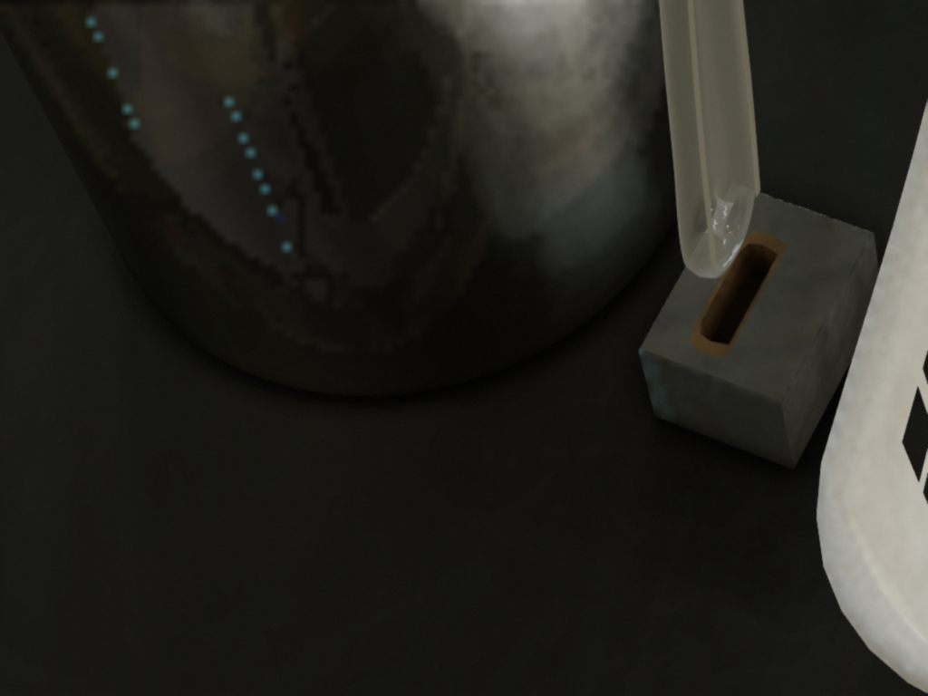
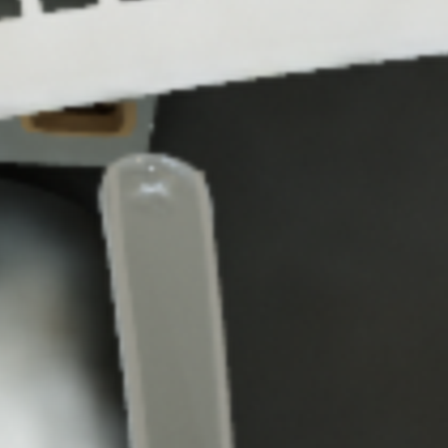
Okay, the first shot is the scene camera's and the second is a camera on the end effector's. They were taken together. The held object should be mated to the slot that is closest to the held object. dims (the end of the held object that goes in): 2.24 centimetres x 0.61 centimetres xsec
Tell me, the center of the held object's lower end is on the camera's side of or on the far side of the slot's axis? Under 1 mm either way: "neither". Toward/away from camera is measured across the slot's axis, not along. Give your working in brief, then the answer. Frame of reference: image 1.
Image 1: leading end at x=723, y=256, slot at x=737, y=292
Image 2: leading end at x=149, y=162, slot at x=78, y=117
Let g be the gap along the axis, d the offset away from image 1's camera, and s the offset to the right in image 1
s ≈ -1.1 mm
In image 1 it looks 7.0 mm out along the axis: 0.52 g + 0.86 d = 7.0
In image 2 it looks 13.2 mm across the axis (right is positive): -0.97 d - 0.25 s = 13.2
Solving: g = 35.5 mm, d = -13.3 mm
So: Camera's side
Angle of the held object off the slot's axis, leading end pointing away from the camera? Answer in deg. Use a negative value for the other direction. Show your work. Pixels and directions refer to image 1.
If it were straight, the held object would be seen about 32° from end-on
It's seen about 36° from end-on
Its tail end leans 36 - 32 = 4° away from the camera, so its leading end points towards the camera
So: -4
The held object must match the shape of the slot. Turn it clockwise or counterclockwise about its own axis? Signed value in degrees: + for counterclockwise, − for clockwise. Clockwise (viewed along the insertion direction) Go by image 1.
-2
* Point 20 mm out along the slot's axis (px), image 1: x=726, y=239
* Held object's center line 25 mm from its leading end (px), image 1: x=716, y=175
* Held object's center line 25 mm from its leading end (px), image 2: x=156, y=216
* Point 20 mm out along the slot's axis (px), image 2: x=87, y=156
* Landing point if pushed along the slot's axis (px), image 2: x=128, y=91
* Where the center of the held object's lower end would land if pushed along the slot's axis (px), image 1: x=743, y=351
